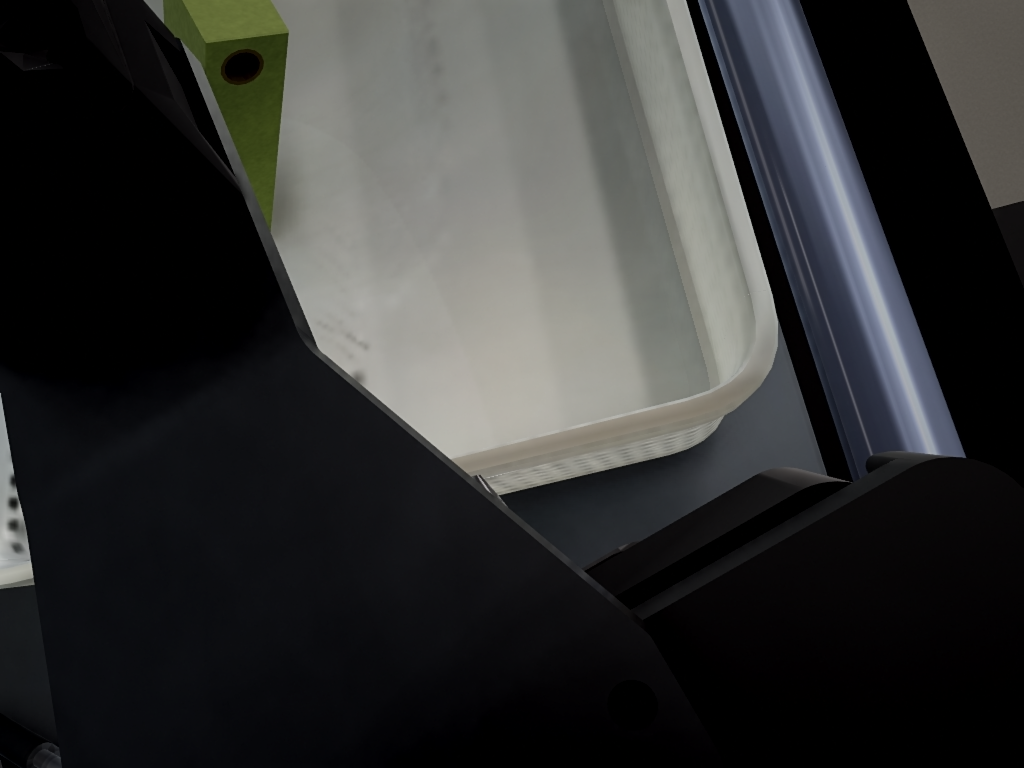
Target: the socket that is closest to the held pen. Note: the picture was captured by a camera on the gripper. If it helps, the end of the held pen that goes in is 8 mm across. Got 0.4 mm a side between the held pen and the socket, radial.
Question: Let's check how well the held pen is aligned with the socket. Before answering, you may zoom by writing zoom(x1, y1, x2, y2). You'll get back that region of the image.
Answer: zoom(30, 0, 630, 600)
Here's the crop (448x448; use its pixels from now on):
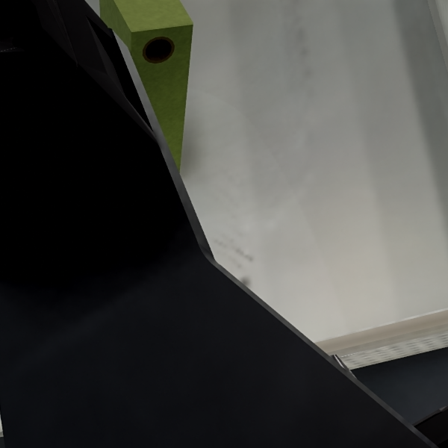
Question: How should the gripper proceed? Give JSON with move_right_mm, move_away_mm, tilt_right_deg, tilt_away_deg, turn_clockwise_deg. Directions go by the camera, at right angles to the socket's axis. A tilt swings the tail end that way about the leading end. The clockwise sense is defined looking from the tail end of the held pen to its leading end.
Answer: {"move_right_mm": -0.3, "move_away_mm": 2.0, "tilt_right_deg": 1, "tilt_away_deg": 0, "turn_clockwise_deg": 0}
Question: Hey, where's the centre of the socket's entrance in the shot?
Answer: [158, 50]
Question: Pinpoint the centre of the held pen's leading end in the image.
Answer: [330, 352]
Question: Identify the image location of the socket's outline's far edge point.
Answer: [163, 59]
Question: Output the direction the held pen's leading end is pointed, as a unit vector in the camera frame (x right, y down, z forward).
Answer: [-0.46, -0.81, 0.35]
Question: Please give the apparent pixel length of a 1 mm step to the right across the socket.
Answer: 3.0
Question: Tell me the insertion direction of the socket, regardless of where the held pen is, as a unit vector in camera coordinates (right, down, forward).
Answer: [-0.49, -0.80, 0.34]
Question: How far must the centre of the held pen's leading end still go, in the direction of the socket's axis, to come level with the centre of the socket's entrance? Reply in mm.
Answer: 120 mm
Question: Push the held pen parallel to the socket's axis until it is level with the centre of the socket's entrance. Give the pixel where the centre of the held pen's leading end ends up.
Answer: [157, 45]
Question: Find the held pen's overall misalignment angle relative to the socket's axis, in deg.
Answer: 1.5°
